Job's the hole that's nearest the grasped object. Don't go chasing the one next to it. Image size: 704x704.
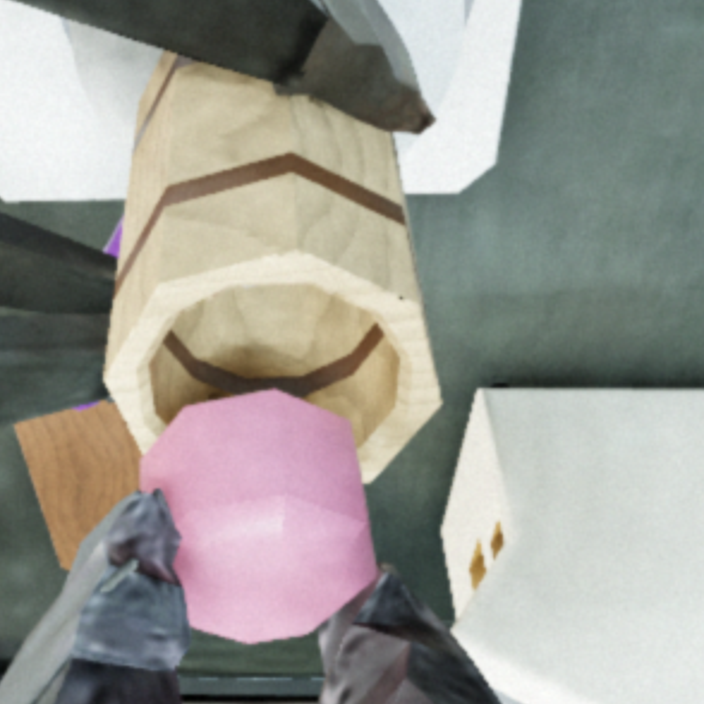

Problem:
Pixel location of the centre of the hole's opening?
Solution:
[276, 391]

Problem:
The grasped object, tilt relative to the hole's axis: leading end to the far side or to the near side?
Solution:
Near side

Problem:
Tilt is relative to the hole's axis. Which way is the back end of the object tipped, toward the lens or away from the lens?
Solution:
Away from the lens

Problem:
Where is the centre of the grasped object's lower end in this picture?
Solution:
[251, 441]

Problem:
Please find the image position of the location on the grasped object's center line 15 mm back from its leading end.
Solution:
[258, 532]

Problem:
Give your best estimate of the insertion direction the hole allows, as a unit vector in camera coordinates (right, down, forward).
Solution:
[0.01, -0.75, 0.67]

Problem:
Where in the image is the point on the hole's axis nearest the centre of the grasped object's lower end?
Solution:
[276, 422]

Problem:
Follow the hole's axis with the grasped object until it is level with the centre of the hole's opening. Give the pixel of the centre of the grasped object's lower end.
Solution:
[251, 410]

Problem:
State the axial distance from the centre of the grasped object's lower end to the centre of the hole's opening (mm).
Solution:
6

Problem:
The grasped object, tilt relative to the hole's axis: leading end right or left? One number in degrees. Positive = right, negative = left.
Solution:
-3

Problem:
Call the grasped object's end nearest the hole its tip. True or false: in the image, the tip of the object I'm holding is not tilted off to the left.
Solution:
False

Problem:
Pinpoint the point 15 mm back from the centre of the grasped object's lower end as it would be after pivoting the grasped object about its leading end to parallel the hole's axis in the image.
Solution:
[250, 528]

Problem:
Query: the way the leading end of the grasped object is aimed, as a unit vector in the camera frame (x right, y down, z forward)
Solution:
[-0.06, -0.79, 0.62]

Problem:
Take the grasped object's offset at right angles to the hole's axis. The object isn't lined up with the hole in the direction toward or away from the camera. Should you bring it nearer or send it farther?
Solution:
Nearer
